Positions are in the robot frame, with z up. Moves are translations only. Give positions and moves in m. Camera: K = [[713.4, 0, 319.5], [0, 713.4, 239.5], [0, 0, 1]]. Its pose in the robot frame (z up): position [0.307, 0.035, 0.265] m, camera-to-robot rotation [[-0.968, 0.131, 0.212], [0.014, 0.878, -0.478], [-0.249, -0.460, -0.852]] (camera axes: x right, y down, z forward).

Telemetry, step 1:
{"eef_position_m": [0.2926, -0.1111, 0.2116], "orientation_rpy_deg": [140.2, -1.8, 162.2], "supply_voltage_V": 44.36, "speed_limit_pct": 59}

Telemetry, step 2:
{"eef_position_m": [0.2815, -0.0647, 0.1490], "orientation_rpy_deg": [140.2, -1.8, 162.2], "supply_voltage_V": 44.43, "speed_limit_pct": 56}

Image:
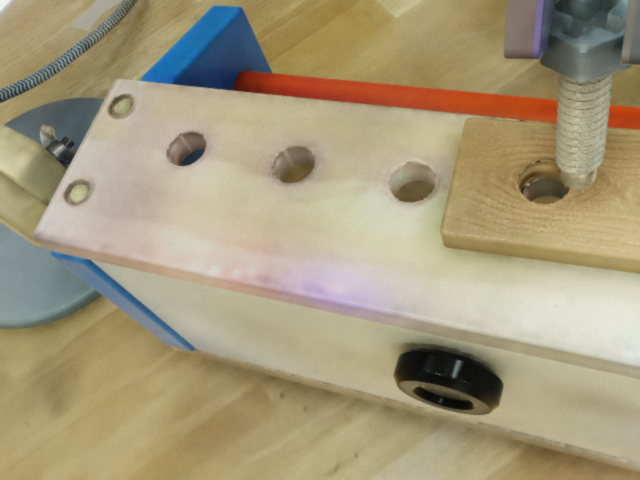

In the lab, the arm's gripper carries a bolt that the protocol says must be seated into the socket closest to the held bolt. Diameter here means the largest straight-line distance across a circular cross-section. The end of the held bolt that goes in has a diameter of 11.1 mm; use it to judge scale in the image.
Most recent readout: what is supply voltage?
44.43 V
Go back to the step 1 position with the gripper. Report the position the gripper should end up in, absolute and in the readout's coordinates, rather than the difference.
[0.2926, -0.1111, 0.2116]
